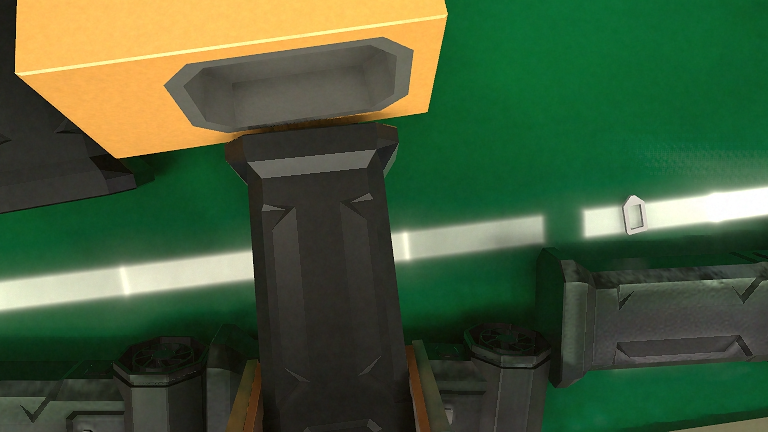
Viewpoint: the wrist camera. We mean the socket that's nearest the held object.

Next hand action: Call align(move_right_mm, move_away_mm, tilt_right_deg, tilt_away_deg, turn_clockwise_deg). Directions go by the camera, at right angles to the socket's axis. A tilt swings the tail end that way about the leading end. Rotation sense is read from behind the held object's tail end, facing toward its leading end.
align(-3.2, -33.2, 3, -6, 0)
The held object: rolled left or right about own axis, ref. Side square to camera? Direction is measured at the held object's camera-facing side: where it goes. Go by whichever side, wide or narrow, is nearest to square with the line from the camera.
Left
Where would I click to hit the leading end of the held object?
(314, 144)
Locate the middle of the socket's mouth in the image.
(296, 90)
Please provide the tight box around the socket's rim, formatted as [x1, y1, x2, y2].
[184, 46, 396, 126]
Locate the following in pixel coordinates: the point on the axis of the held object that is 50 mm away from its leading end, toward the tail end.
(326, 274)
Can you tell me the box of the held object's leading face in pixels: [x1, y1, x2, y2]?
[225, 120, 396, 164]
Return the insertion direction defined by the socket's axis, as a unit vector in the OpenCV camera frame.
[-0.17, -0.94, 0.28]
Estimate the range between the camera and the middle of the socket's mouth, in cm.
17.7 cm
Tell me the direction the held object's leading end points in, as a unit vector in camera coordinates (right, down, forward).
[-0.12, -0.97, 0.19]
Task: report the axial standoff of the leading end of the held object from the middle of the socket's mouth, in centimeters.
0.40 cm
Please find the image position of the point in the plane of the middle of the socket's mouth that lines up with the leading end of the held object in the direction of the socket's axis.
(312, 134)
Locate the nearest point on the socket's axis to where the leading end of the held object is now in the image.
(298, 101)
